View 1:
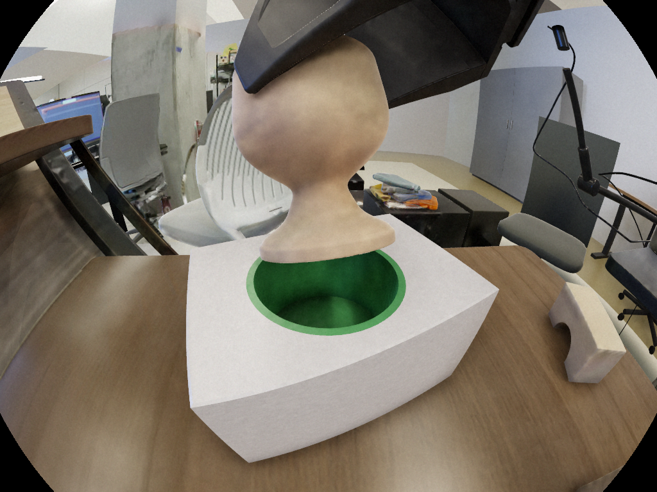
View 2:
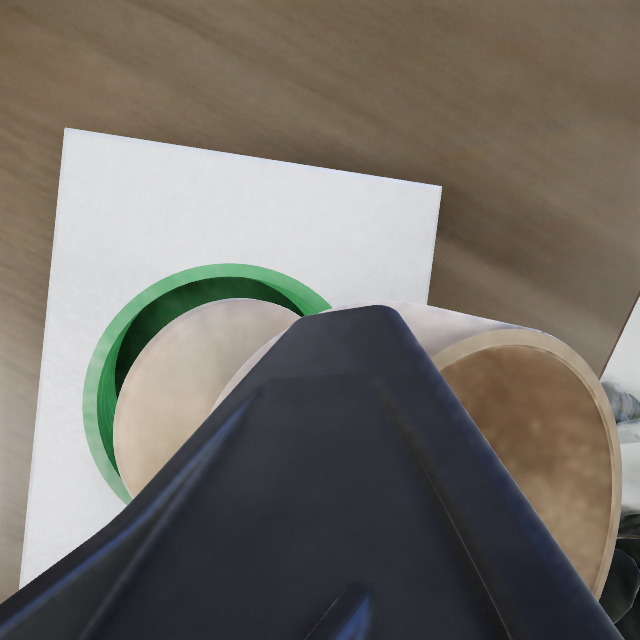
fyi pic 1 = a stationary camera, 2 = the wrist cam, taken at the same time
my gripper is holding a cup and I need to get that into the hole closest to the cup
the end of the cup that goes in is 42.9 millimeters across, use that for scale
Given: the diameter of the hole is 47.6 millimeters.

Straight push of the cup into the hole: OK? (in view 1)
No. Swing the cup's rear end 9.0 deg right and 22.0 deg to the near side, pivoting on its leading end. Then push it straight in.
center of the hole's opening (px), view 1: [326, 273]
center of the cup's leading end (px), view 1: [327, 247]
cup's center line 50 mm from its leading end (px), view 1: [306, 92]
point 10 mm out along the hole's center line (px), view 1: [326, 246]
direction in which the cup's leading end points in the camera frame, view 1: [0.13, 0.98, 0.14]
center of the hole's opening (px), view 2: [231, 404]
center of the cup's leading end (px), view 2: [232, 417]
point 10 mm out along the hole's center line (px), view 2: [234, 415]
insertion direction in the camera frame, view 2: [-0.19, -0.08, 0.98]
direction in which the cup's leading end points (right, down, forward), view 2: [-0.56, -0.12, 0.82]
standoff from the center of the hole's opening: 9.9 mm
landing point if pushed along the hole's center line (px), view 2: [229, 405]
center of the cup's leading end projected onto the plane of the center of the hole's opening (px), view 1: [327, 273]
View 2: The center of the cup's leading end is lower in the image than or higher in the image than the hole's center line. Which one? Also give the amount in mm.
lower, 0.3 mm
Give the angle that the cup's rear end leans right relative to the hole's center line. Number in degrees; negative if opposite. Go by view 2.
23.4
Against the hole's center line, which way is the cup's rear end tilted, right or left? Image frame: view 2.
right
